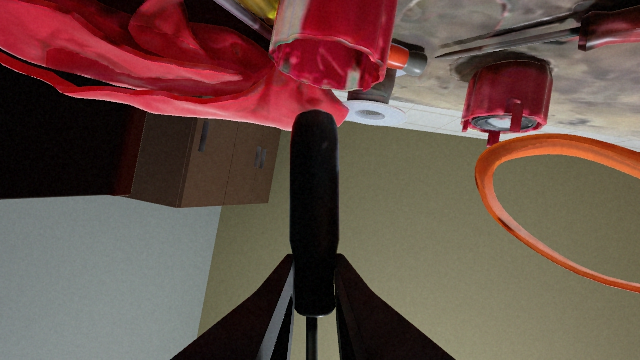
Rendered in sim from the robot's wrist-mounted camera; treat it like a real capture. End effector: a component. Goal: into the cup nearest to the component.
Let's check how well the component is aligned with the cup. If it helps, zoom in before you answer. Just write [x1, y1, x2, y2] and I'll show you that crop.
[180, 20, 500, 340]
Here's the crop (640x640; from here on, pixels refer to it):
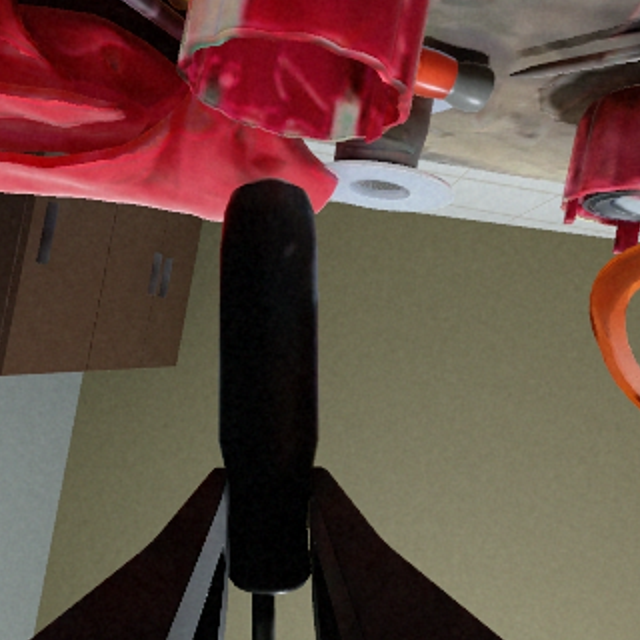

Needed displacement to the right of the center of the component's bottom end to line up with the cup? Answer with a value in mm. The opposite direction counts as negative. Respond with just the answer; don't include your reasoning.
2

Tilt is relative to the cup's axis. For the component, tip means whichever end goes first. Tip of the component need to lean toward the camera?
Yes

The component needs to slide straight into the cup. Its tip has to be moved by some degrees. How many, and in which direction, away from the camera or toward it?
6 degrees, toward the camera.

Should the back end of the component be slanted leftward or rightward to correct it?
It should be slanted leftward.
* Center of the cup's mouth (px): x=294, y=96
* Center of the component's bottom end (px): x=269, y=185
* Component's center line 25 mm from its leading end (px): x=269, y=300
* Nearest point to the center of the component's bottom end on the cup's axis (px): x=277, y=186
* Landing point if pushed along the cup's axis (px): x=285, y=94
